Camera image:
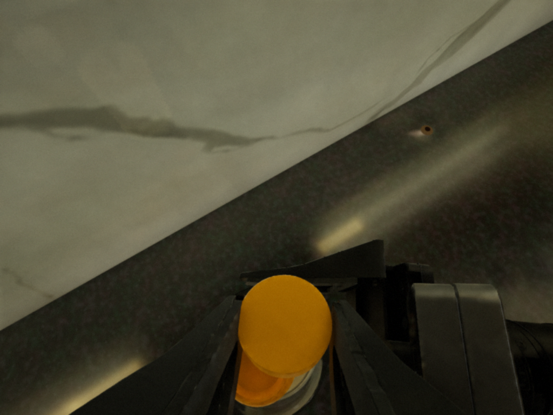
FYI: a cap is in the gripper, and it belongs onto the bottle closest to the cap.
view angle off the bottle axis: 7°
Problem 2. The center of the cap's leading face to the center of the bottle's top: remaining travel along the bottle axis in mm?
Unclear from nearly end-on: probably 7 to 20 mm. A side view would settle it.
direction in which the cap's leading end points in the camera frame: [0.03, 0.54, 0.84]
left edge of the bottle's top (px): (221, 364)
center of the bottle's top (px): (255, 364)
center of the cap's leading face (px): (284, 328)
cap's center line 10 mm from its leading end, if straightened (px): (285, 328)
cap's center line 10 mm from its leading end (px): (284, 321)
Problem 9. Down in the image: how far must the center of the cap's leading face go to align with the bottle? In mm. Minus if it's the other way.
12.2
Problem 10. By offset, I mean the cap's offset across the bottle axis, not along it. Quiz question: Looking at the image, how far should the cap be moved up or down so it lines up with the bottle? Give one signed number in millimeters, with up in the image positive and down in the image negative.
-12.2 mm
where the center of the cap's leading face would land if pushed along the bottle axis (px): (283, 328)
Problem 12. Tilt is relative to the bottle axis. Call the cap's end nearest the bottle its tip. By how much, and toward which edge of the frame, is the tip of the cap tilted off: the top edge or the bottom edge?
10° toward the bottom edge
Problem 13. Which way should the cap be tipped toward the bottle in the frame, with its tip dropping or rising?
rising
